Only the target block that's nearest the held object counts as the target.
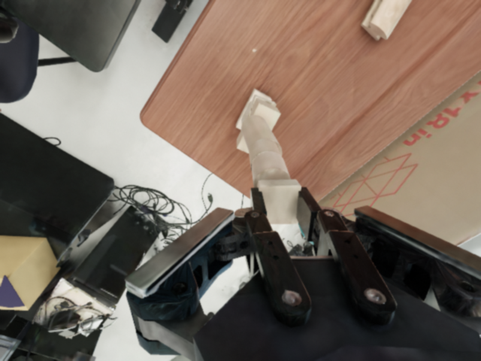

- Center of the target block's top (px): [272, 184]
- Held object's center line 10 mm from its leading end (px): [278, 203]
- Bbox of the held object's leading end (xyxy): [256, 178, 296, 215]
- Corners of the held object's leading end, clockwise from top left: [257, 179], [296, 178], [294, 215], [256, 215]
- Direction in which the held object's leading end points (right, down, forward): [-0.01, -0.32, 0.95]
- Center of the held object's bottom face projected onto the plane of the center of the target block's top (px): [275, 194]

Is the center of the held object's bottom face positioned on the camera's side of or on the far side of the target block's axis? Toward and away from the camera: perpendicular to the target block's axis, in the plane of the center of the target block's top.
Far side

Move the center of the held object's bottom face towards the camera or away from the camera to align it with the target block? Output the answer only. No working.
Towards

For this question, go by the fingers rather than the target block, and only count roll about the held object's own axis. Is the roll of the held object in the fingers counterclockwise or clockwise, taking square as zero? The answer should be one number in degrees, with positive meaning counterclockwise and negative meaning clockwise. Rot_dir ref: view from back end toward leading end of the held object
0.6

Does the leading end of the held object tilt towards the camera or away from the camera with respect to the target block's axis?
Away

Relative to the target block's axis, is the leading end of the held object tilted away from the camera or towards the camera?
Away
